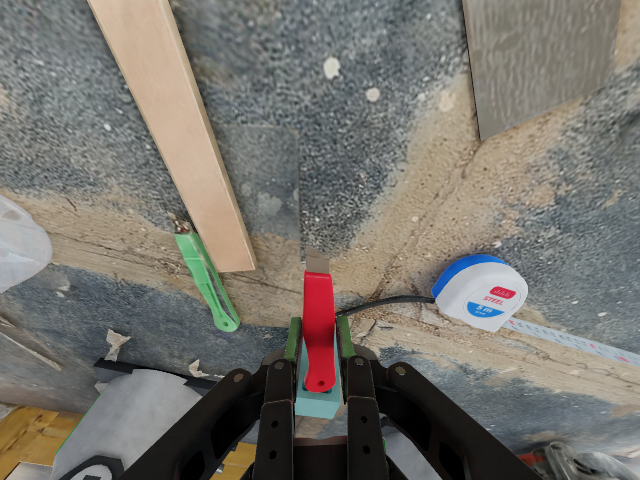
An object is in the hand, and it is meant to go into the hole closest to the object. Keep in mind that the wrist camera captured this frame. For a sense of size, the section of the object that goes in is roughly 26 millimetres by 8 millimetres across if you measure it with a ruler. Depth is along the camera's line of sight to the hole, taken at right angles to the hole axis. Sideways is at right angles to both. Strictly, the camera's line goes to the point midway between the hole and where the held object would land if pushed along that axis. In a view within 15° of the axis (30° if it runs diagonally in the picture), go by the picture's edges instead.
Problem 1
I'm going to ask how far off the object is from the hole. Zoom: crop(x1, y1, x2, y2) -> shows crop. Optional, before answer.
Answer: crop(270, 300, 410, 440)
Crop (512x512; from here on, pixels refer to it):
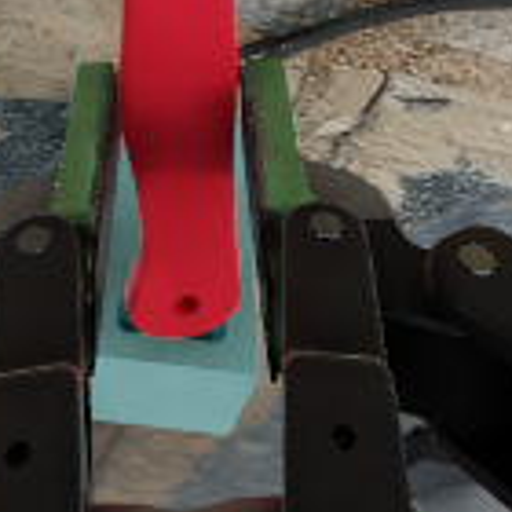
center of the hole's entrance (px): [172, 315]
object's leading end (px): [184, 323]
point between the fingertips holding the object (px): [181, 112]
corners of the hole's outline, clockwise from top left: [120, 288], [225, 302], [226, 343], [116, 330]
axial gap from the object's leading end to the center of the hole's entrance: 13 mm
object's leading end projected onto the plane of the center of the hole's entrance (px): [174, 348]
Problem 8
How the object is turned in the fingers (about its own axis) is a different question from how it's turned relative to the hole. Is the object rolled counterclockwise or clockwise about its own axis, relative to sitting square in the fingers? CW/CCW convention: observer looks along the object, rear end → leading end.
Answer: counterclockwise
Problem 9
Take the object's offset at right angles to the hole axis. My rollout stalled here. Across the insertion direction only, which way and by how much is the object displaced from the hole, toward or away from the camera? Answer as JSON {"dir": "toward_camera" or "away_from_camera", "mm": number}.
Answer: {"dir": "toward_camera", "mm": 6}
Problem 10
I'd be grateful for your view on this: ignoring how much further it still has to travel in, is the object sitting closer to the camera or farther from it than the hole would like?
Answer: closer
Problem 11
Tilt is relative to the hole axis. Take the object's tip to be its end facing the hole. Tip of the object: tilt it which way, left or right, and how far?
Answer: 13° to the left
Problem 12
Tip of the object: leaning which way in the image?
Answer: Right
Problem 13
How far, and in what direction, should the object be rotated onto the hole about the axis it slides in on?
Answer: 9 degrees clockwise
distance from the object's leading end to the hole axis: 7 mm
